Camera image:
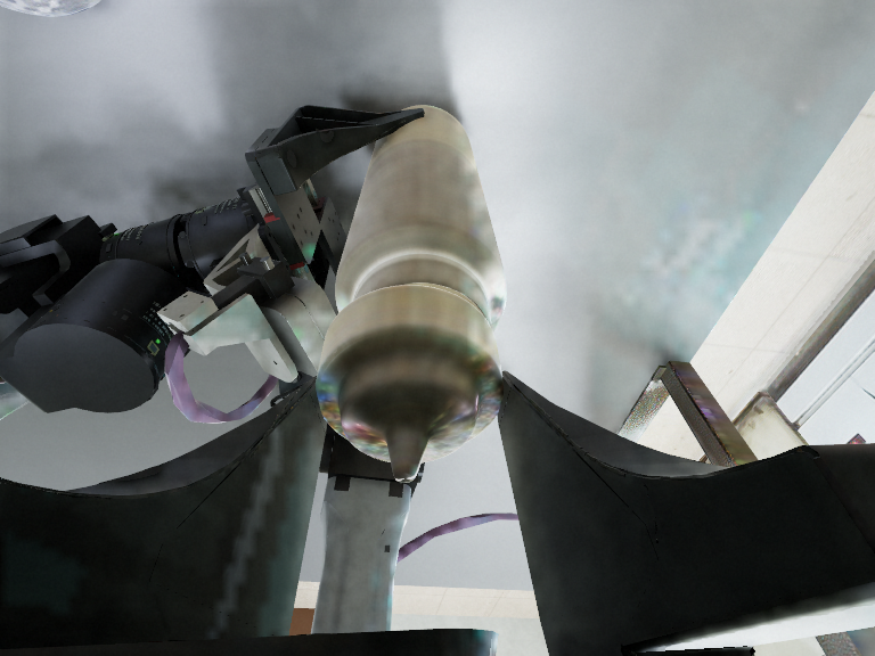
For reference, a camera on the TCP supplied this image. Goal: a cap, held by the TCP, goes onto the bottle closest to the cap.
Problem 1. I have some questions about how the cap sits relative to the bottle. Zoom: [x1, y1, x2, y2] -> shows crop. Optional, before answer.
[280, 160, 610, 490]
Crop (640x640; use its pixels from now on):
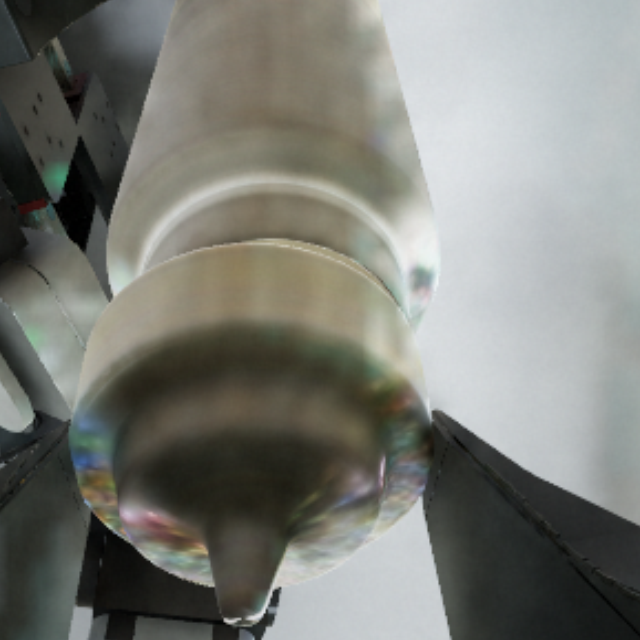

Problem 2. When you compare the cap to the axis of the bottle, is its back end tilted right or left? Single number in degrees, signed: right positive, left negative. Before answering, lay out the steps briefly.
Leading end at (254, 380)
30 mm back along its center line: (253, 514)
If it were straight, that would be at (249, 513)
The difference has a component of 4.0 px right
At about 6.67 px/mm, that's 4.0 / 6.67 = 0.6 mm
Its back end leans asin(0.6 / 30) = 1° that way, so its leading end points left
Answer: 1

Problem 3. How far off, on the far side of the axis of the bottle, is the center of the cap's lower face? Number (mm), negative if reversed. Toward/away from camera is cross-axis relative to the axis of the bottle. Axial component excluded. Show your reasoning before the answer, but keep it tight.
Leading end at (254, 380), bottle at (273, 352)
Gap along the axis ≈ 10.8 mm
Pushed straight on, it lands at (255, 341)
Its miss has a component of 10.4 px towards the camera
Scale that way ≈ 4.06 px/mm
Offset = 10.4 / 4.06 = 2.6 mm
Answer: -2.6

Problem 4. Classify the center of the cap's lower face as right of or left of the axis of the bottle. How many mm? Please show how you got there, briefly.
Leading end at (254, 380), bottle at (273, 352)
Gap along the axis ≈ 10.8 mm
Pushed straight on, it lands at (255, 341)
Its miss has a component of 17.7 px left
Scale that way ≈ 5.31 px/mm
Offset = 17.7 / 5.31 = 3.3 mm
Answer: Left, 3.3 mm
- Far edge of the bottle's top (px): (269, 449)
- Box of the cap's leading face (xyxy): [84, 241, 420, 489]
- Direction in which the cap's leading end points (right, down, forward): [-0.04, -0.63, 0.78]
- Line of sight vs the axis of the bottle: 40°
